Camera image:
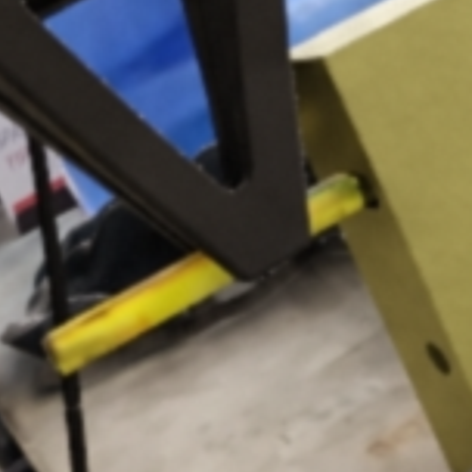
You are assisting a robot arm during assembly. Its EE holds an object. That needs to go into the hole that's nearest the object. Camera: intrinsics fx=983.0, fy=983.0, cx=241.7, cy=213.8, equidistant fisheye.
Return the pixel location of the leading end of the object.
(354, 187)
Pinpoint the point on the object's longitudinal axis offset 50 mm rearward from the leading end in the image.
(110, 324)
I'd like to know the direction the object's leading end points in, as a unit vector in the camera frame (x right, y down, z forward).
[0.85, -0.47, 0.25]
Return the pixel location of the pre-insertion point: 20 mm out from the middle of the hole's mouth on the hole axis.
(273, 244)
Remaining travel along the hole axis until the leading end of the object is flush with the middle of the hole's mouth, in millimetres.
2.0 mm
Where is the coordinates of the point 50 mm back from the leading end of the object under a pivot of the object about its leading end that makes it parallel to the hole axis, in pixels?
(113, 329)
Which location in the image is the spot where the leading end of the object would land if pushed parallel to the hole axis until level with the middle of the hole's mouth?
(363, 182)
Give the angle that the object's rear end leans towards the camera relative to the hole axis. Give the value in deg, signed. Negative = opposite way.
0
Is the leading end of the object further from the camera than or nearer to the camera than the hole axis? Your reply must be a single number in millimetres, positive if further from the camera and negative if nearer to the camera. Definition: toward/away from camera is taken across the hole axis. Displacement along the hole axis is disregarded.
-1.8
